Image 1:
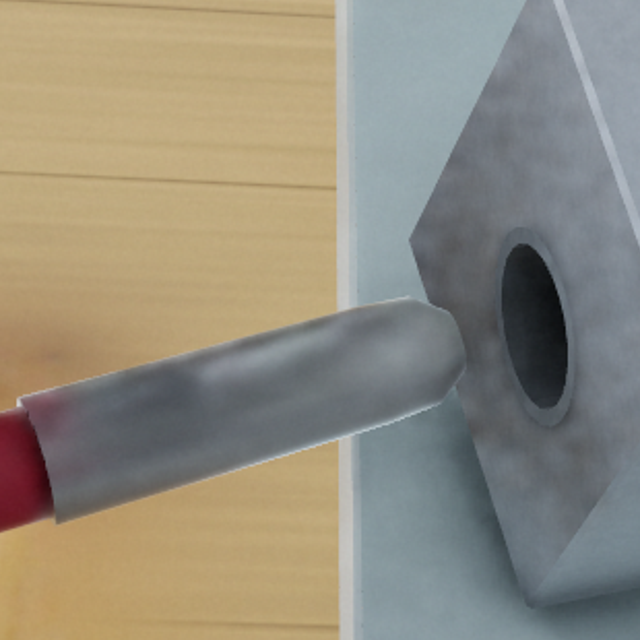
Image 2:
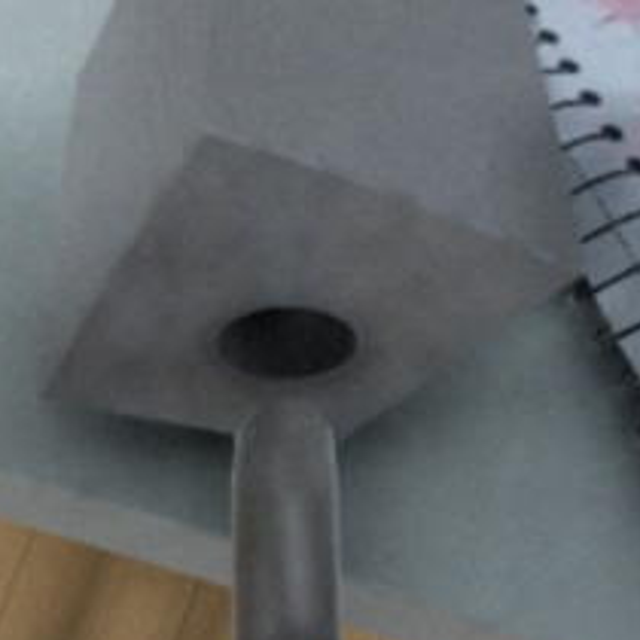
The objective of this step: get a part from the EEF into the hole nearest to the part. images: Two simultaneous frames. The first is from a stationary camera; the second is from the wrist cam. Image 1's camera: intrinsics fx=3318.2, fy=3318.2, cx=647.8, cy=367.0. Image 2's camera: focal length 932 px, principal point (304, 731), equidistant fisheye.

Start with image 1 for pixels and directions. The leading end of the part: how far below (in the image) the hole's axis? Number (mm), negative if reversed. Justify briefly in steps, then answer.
Leading end at (460, 339), hole at (533, 326)
Gap along the axis ≈ 7.2 mm
Pushed straight in, it lands at (531, 328)
Its miss has a component of 0.9 px down in the image
Scale that way ≈ 10.67 px/mm
Offset = 0.9 / 10.67 = 0.1 mm
Final answer: 0.1

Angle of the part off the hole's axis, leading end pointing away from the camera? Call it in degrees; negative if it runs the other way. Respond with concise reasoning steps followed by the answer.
If it were straight, the part would be seen about 70° from end-on
It's seen about 75° from end-on
Its rear end leans 75 - 70 = 5° away from the camera, so its leading end points toward the camera
Final answer: -5

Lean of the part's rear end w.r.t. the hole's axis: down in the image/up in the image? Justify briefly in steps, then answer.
Leading end at (460, 339)
30 mm back along its center line: (150, 429)
If it were straight, that would be at (148, 391)
The difference has a component of 37.5 px down in the image
At about 11.13 px/mm, that's 37.5 / 11.13 = 3.4 mm
Its rear end leans asin(3.4 / 30) = 7° that way, so its leading end points up in the image
Final answer: Down
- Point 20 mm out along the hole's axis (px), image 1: (332, 360)
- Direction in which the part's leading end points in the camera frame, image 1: [0.91, -0.27, 0.30]
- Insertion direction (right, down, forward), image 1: [0.91, -0.16, 0.39]
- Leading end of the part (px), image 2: (283, 402)
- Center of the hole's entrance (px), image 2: (286, 344)
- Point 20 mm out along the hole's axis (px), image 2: (289, 507)
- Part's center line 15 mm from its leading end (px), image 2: (285, 534)
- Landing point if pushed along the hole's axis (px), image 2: (282, 346)
